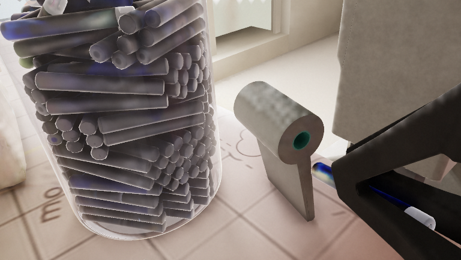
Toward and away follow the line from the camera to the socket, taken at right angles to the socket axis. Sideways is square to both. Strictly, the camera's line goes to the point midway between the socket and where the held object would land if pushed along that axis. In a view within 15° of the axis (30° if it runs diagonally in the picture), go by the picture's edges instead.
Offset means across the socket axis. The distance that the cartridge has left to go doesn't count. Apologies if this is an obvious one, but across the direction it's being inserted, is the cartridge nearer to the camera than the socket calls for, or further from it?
further

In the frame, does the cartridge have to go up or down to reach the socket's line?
It has to go up in the frame.

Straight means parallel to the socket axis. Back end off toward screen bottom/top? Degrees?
Toward screen top, 10°

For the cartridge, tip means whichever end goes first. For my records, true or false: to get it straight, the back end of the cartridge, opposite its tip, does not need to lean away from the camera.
False

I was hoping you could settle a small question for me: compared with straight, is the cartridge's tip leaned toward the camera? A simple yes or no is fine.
No
